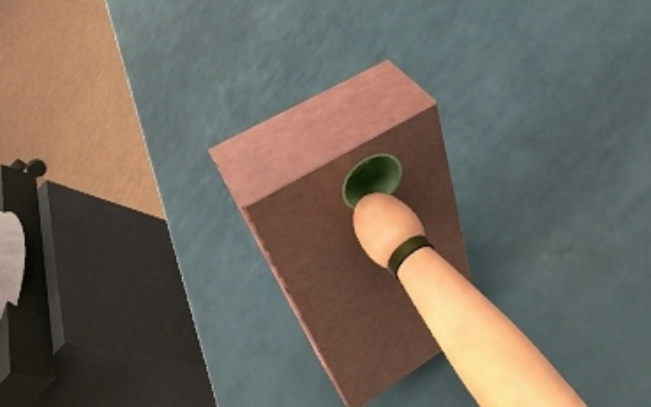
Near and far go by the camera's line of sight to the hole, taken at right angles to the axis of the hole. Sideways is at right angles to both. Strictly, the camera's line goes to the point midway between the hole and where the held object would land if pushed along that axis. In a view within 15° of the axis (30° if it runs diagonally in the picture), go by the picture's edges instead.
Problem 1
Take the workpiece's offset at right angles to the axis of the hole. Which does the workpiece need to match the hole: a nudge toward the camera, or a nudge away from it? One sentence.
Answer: It needs a nudge toward the camera.
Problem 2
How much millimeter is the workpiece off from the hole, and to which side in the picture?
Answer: 4 mm to the left
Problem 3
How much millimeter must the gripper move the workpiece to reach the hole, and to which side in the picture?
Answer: 4 mm to the right
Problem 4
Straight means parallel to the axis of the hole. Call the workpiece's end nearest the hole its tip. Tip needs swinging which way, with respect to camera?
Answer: Away from the camera.
